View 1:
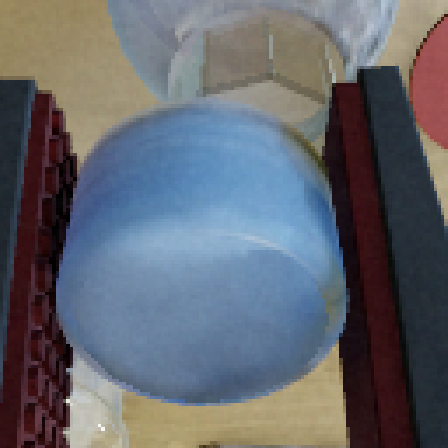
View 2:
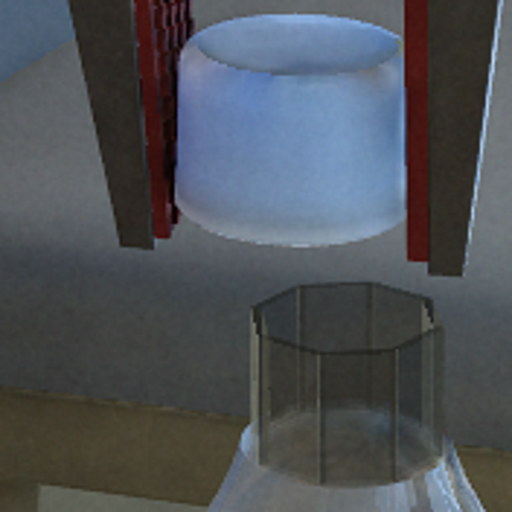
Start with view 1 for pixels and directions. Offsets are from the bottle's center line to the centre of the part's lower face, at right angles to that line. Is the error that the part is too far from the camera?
No
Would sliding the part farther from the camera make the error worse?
No
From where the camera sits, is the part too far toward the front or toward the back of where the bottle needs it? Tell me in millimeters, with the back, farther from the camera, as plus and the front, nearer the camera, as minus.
-2.5 mm
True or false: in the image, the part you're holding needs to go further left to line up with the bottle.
False
